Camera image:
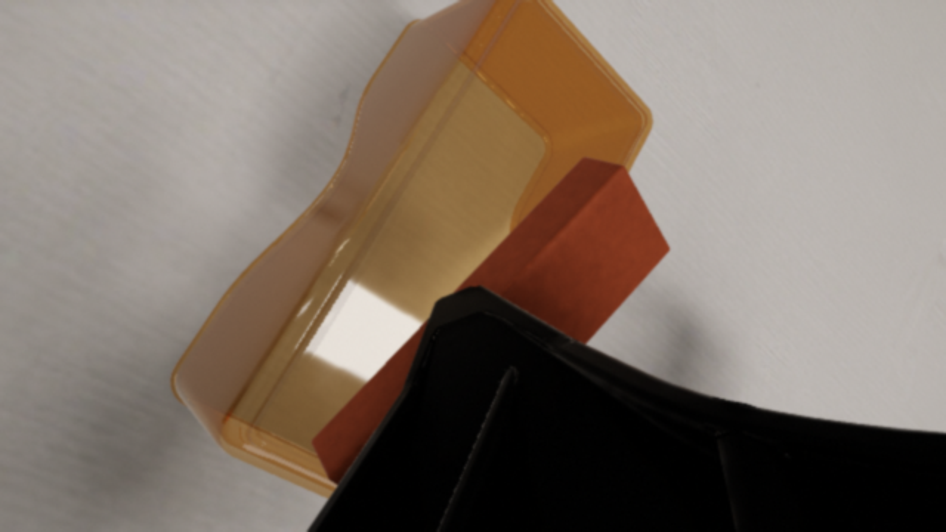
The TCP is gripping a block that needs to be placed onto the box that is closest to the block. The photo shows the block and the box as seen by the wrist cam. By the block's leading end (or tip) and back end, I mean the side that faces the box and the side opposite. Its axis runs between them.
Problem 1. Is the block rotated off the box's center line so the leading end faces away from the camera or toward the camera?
Toward
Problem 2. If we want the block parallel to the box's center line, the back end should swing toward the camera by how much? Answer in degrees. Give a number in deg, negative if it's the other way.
2.1
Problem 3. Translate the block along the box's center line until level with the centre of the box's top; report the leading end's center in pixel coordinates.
(449, 318)
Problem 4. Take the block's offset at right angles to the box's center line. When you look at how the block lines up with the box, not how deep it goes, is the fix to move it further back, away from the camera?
Yes
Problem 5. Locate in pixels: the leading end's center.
(486, 327)
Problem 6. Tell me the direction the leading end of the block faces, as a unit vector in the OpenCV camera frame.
[-0.49, -0.30, 0.82]
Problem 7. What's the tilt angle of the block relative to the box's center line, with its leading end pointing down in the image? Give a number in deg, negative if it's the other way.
-14.8
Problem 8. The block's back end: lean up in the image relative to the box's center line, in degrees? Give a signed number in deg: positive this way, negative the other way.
-14.8
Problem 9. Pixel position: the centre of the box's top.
(486, 249)
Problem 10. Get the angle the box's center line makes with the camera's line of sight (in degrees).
31.6°
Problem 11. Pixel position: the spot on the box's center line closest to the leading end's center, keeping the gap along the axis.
(525, 251)
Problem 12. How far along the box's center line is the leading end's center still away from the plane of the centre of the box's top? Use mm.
18.6 mm
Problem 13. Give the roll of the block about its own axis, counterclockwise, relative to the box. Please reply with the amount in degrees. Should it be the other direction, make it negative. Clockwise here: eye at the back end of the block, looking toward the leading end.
-9.3
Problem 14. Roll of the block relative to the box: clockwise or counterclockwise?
Clockwise
